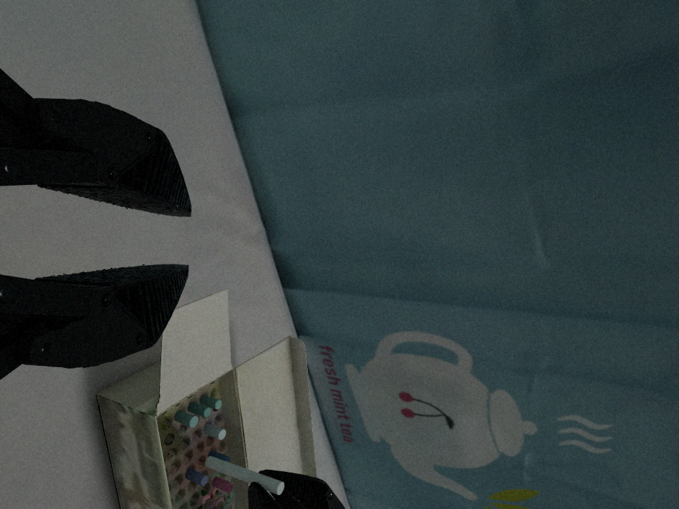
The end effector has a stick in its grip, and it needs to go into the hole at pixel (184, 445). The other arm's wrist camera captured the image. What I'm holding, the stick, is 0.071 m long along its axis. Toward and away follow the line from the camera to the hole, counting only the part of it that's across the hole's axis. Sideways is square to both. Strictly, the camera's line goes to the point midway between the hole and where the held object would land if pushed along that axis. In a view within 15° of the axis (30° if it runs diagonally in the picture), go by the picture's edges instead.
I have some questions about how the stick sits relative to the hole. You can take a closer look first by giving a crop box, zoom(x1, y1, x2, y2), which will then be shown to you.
zoom(170, 409, 270, 509)
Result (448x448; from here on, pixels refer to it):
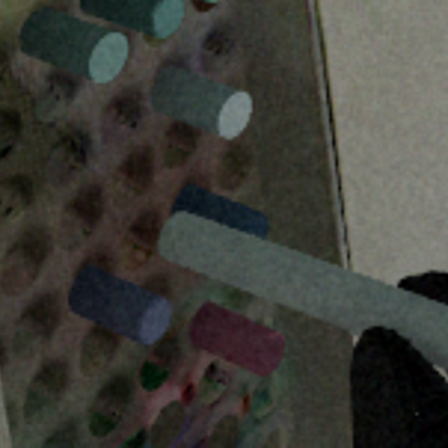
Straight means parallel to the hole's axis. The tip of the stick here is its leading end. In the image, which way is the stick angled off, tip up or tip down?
Tip down
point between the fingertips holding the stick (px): (391, 307)
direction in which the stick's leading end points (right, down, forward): [-0.88, -0.03, 0.47]
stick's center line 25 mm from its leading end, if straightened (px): (277, 278)
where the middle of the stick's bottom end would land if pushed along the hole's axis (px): (66, 188)
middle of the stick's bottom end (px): (173, 234)
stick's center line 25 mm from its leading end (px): (279, 274)
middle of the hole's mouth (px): (66, 161)
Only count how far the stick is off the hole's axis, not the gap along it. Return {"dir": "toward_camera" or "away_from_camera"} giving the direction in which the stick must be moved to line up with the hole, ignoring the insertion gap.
{"dir": "toward_camera"}
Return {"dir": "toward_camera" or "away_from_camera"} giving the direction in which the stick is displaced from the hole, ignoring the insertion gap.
{"dir": "away_from_camera"}
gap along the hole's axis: 28.2 mm
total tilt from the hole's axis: 2°
